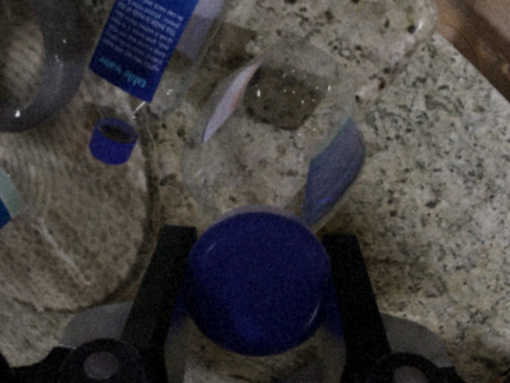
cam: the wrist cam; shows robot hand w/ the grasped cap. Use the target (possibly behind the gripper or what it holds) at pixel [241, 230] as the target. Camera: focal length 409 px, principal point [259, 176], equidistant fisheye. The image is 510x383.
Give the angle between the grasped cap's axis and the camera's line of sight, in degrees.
14°
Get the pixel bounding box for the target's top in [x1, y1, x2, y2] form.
[195, 186, 290, 269]
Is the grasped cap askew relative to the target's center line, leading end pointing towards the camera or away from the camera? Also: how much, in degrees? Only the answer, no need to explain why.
away, 26°
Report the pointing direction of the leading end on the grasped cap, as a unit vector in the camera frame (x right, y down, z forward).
[0.00, -0.01, 1.00]
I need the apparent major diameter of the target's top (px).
98 px
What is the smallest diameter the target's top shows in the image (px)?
80 px
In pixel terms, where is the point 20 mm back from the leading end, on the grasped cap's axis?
[258, 293]
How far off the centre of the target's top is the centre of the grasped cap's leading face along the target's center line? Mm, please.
11.5 mm
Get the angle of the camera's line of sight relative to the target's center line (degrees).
34°
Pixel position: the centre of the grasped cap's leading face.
[258, 268]
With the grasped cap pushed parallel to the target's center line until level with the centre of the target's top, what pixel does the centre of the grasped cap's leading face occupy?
[266, 242]
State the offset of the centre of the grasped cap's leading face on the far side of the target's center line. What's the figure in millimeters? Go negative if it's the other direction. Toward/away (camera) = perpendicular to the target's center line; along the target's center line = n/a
1.0
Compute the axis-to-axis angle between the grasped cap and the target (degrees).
26°
